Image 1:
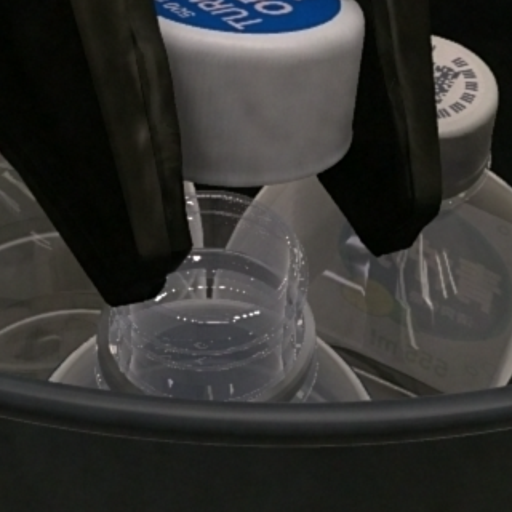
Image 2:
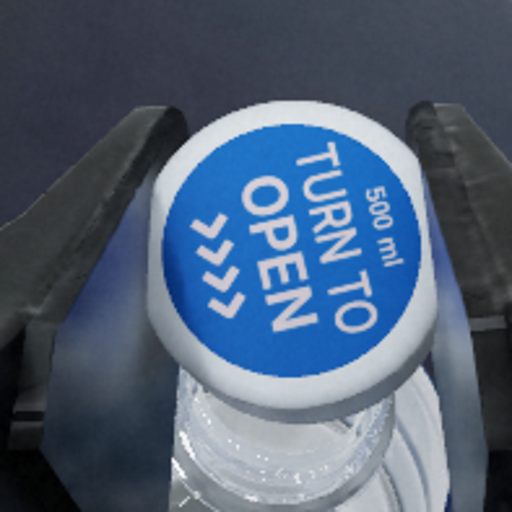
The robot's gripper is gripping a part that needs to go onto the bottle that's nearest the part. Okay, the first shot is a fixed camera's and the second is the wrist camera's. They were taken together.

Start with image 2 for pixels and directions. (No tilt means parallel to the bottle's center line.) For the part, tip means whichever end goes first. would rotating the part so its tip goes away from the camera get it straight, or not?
no
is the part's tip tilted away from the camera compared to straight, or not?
yes
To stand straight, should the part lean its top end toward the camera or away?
away
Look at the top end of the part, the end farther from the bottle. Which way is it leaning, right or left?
Left
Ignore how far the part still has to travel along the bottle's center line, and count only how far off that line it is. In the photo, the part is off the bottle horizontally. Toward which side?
The left side
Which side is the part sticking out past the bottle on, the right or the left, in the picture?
left
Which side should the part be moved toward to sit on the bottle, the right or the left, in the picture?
right
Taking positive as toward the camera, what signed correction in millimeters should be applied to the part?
+2.2 mm
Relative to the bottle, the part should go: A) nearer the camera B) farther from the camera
A
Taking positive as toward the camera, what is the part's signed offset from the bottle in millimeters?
-2.2 mm
